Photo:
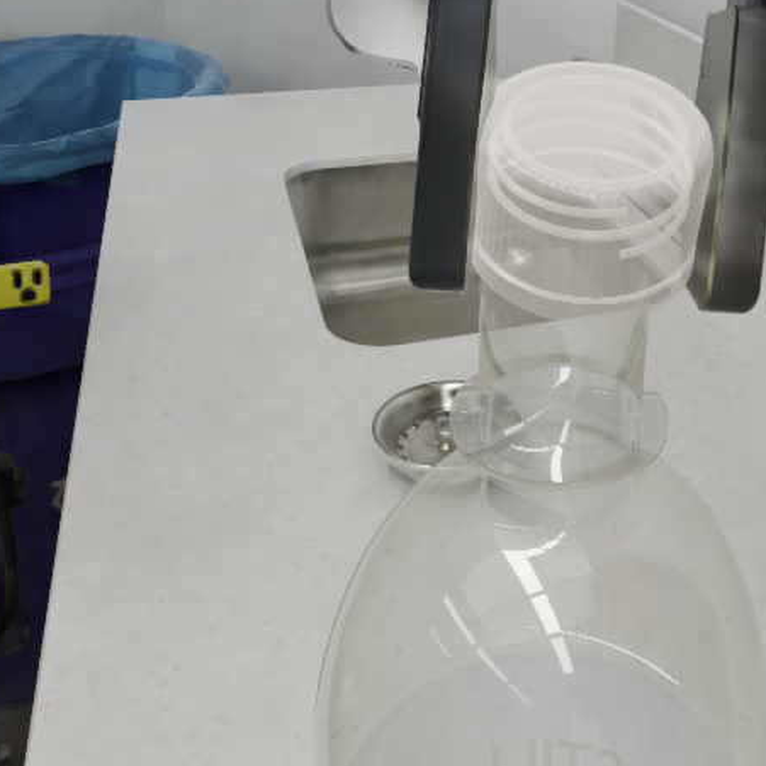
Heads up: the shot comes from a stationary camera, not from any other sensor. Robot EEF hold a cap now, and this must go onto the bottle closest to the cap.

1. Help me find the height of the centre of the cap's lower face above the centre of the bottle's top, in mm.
25.2
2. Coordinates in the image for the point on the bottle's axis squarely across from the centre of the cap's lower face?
(567, 240)
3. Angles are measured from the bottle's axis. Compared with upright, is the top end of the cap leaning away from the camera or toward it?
toward
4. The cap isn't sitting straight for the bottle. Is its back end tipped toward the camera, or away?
Toward
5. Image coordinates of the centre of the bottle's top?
(560, 402)
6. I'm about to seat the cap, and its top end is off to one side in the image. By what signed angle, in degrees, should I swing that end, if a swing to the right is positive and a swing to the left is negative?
-3°
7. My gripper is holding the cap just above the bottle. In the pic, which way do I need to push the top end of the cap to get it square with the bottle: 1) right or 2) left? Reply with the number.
2
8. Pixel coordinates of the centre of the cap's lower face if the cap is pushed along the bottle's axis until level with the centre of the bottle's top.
(574, 399)
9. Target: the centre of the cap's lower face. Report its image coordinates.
(581, 239)
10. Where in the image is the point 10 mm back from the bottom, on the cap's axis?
(589, 181)
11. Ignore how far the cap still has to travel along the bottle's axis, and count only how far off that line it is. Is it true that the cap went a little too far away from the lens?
Yes
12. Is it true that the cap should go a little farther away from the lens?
No
